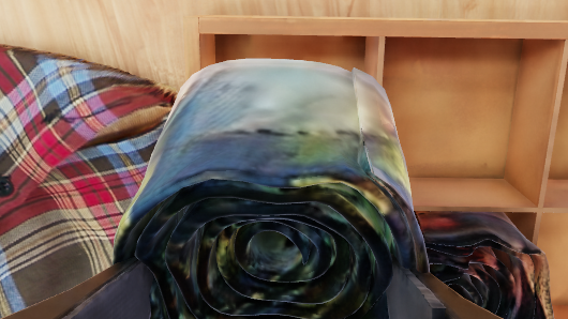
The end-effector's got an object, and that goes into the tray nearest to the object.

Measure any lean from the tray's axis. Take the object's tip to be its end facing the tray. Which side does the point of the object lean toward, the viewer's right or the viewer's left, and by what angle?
The viewer's right, 2°
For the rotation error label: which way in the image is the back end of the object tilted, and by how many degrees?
Left, 2°
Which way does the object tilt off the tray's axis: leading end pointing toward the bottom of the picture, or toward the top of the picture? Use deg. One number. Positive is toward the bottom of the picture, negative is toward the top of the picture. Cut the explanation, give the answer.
-20
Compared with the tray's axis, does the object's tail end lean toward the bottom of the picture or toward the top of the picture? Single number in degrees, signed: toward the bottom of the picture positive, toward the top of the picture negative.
20
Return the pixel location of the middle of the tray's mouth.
(288, 123)
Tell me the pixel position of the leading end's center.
(283, 157)
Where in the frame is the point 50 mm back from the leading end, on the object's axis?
(275, 260)
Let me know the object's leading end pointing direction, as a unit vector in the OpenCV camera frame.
[0.03, -0.60, 0.80]
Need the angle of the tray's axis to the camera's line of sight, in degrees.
13°
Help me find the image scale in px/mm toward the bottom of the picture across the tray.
2.1
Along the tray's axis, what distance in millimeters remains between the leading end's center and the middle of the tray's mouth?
Can't tell exactly from nearly end-on: roughly 39 to 64 mm. A look from the side would settle it.
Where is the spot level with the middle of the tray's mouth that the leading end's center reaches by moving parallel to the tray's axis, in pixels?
(286, 123)
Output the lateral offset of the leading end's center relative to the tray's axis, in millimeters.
1 mm
